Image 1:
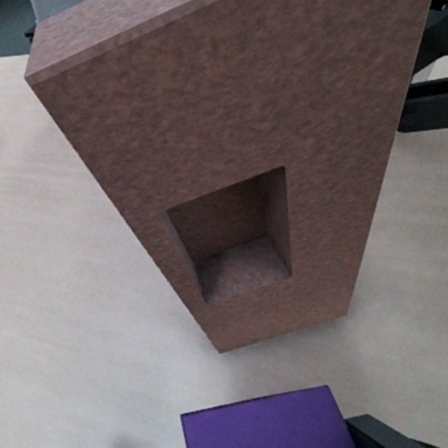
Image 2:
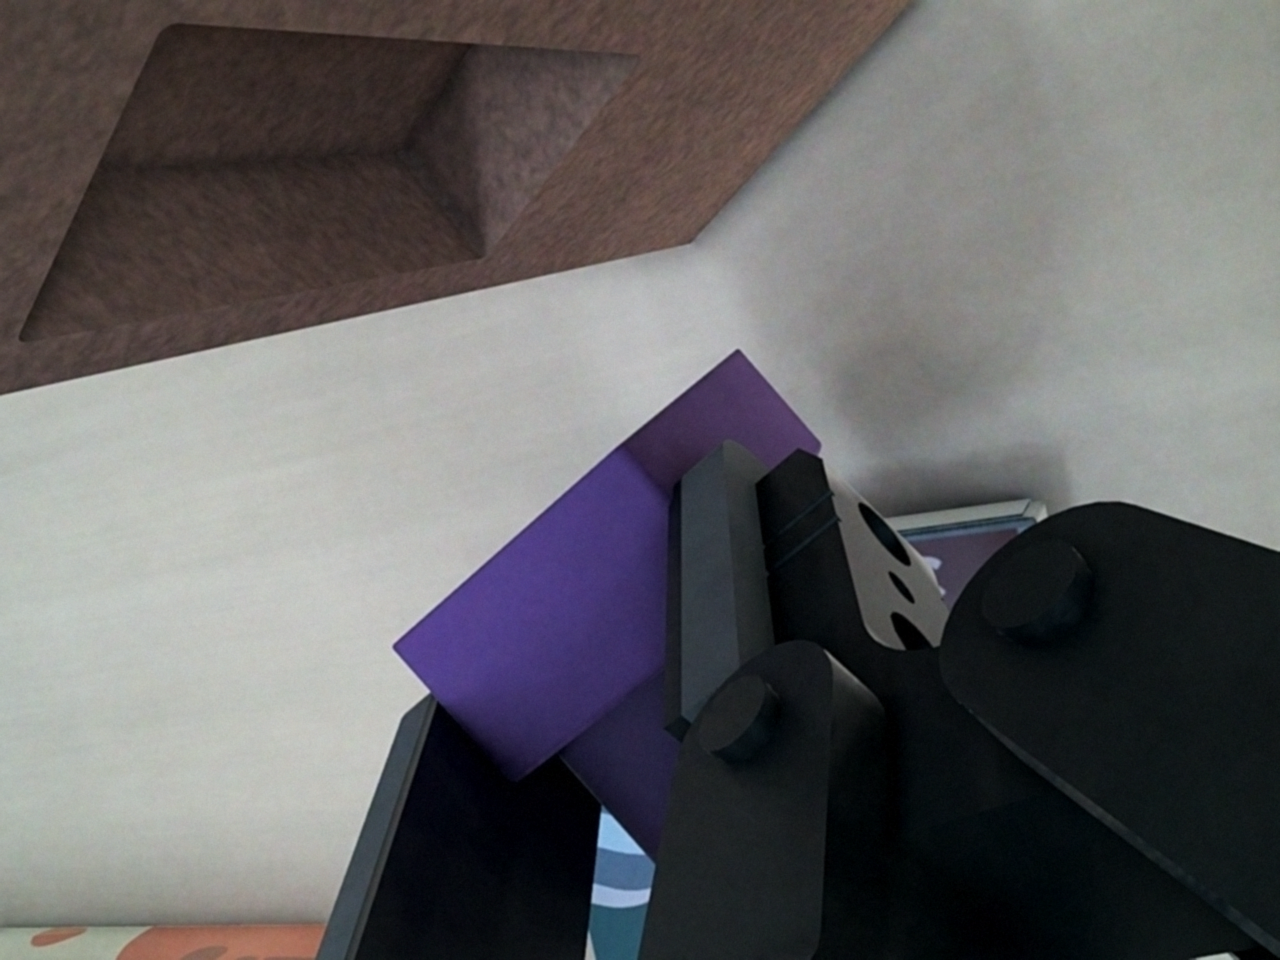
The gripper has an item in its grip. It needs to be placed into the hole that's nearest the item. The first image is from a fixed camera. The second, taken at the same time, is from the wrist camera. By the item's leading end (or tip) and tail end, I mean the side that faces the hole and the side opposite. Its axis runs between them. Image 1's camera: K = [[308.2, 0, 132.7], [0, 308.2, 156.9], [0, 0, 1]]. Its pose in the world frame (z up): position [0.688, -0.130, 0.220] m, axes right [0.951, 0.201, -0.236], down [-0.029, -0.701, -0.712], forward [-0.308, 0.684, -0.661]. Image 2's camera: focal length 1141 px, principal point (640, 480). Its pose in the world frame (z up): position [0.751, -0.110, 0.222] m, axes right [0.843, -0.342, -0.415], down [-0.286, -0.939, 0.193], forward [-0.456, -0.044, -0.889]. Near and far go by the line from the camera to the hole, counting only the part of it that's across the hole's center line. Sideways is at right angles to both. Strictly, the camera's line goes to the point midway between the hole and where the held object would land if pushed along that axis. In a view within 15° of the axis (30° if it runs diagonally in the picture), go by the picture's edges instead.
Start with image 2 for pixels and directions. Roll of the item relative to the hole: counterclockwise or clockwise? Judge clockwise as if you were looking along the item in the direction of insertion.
clockwise

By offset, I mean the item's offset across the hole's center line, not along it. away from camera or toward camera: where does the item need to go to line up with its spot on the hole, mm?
toward camera, 27.6 mm

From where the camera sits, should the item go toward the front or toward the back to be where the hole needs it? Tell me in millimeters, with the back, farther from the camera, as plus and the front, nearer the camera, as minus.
-27.6 mm

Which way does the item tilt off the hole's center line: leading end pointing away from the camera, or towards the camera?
towards

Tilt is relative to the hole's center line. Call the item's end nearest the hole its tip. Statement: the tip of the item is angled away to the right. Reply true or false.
false

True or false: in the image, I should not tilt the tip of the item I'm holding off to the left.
True
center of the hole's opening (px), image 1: (236, 251)
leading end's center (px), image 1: (234, 403)
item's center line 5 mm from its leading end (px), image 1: (241, 426)
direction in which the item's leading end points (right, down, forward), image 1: [-0.16, -0.75, 0.64]
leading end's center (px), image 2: (594, 471)
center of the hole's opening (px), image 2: (376, 177)
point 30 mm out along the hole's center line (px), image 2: (567, 415)
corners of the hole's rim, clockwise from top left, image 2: (163, 22), (642, 54), (486, 257), (14, 344)
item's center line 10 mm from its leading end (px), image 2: (650, 535)
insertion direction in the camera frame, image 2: [-0.62, -0.77, 0.12]
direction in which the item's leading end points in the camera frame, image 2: [-0.66, -0.75, -0.02]
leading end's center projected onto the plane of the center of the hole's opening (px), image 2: (433, 270)
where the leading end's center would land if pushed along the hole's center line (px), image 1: (199, 295)

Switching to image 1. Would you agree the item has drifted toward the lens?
No
